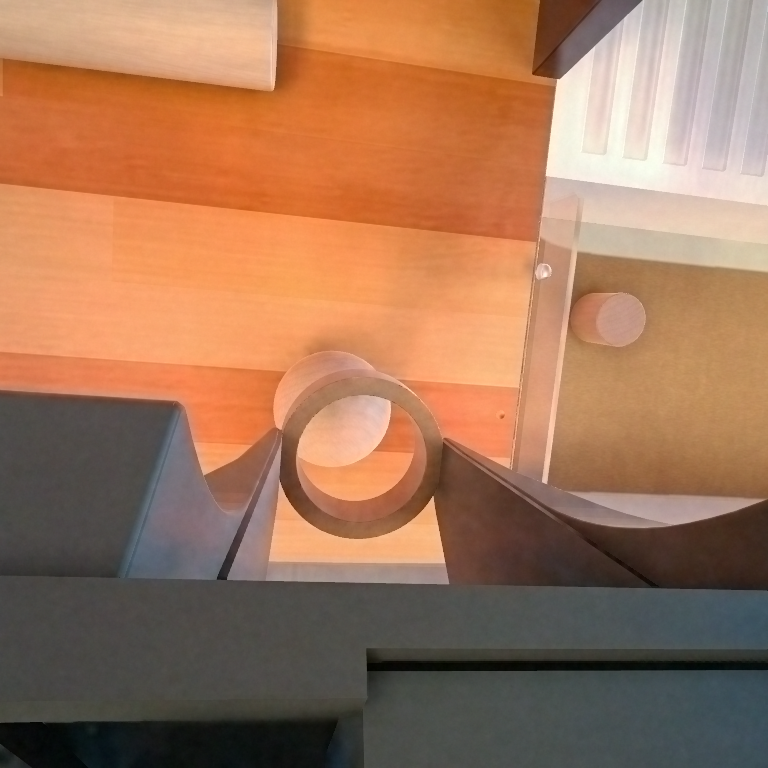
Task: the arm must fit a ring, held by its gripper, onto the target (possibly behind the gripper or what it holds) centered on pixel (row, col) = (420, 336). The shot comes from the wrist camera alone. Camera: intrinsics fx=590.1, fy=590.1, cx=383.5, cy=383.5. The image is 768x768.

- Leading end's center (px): (356, 444)
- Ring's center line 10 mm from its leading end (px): (360, 453)
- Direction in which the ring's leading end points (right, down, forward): [-0.13, -0.15, 0.98]
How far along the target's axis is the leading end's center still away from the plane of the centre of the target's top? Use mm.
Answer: Can't tell exactly when looking along the axis: about 17 to 37 mm. A look from the side would help.
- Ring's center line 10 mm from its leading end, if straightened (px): (360, 453)
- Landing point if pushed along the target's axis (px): (347, 421)
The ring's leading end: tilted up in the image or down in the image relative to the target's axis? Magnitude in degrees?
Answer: 0 degrees
